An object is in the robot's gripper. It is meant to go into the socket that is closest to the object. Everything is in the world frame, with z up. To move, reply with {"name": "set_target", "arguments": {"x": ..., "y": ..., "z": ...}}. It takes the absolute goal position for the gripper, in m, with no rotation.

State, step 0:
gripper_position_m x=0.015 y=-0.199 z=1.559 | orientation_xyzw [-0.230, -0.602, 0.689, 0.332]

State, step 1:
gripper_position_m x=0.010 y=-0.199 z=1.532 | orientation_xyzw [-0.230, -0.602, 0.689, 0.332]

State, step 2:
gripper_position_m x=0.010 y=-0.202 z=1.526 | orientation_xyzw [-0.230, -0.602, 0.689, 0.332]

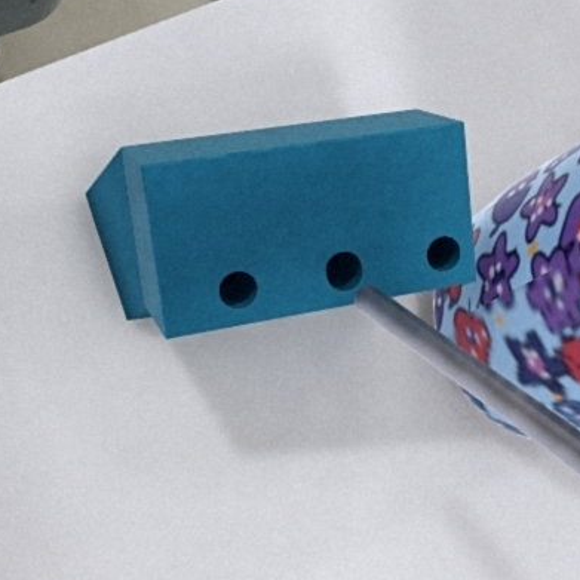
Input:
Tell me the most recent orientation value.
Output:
[-0.230, -0.602, 0.689, 0.332]
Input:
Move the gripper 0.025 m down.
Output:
{"name": "set_target", "arguments": {"x": 0.010, "y": -0.202, "z": 1.501}}
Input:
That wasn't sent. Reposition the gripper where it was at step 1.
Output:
{"name": "set_target", "arguments": {"x": 0.010, "y": -0.199, "z": 1.532}}
